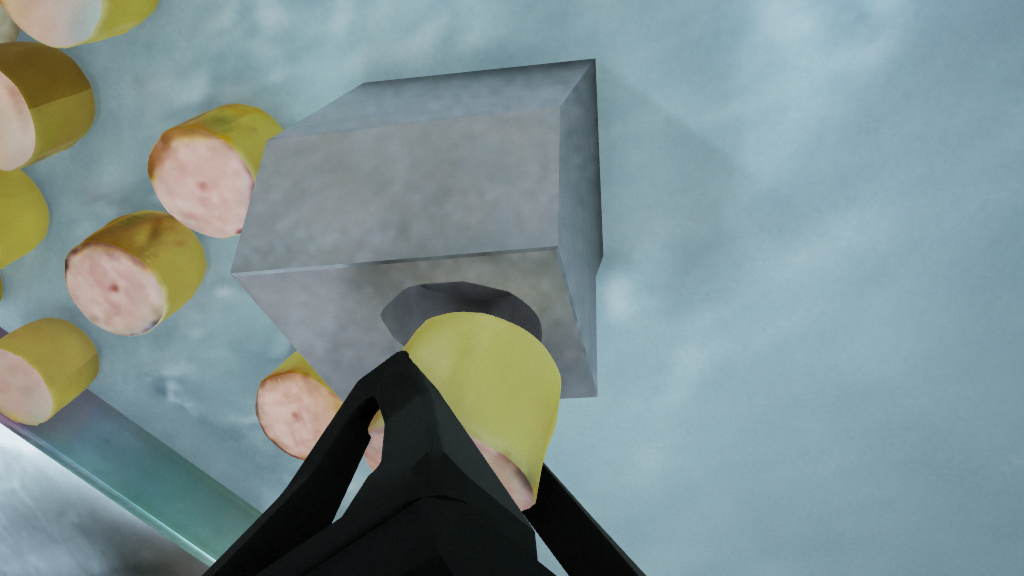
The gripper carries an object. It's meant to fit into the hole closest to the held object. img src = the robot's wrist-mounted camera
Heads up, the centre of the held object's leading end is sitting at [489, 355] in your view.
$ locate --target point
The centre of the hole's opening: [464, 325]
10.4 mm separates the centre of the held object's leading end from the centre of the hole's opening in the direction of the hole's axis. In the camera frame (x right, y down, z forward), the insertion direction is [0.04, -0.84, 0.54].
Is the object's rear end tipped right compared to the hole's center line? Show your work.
Leading end at [489, 355]
10 mm back along its center line: [476, 390]
If it were straight, that would be at [486, 395]
The difference has a component of 10.0 px left
At about 4.45 px/mm, that's 10.0 / 4.45 = 2.2 mm
Its rear end leans asin(2.2 / 10) = 13° that way, so its leading end points right
=> no
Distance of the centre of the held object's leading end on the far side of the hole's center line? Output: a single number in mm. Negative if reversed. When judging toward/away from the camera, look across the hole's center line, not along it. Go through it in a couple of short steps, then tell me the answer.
Leading end at [489, 355], hole at [464, 325]
Gap along the axis ≈ 10.4 mm
Pushed straight in, it lands at [491, 317]
Its miss has a component of 10.3 px to the near side
Scale that way ≈ 2.09 px/mm
Offset = 10.3 / 2.09 = 4.9 mm
=> -4.9
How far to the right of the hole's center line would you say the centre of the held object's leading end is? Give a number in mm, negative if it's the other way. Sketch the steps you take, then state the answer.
Leading end at [489, 355], hole at [464, 325]
Gap along the axis ≈ 10.4 mm
Pushed straight in, it lands at [491, 317]
Its miss has a component of 26.5 px right
Scale that way ≈ 4.15 px/mm
Offset = 26.5 / 4.15 = 6.4 mm
=> 6.4
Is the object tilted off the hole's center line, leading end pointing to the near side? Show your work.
Leading end at [489, 355]
10 mm back along its center line: [476, 390]
If it were straight, that would be at [486, 395]
The difference has a component of 2.7 px to the near side
At about 1.92 px/mm, that's 2.7 / 1.92 = 1.4 mm
Its rear end leans asin(1.4 / 10) = 8° that way, so its leading end points to the far side
=> no
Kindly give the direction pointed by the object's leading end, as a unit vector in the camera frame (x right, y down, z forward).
[0.26, -0.72, 0.65]
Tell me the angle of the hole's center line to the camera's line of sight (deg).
60°
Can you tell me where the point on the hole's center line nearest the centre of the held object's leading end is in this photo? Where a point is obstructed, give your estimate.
[461, 363]
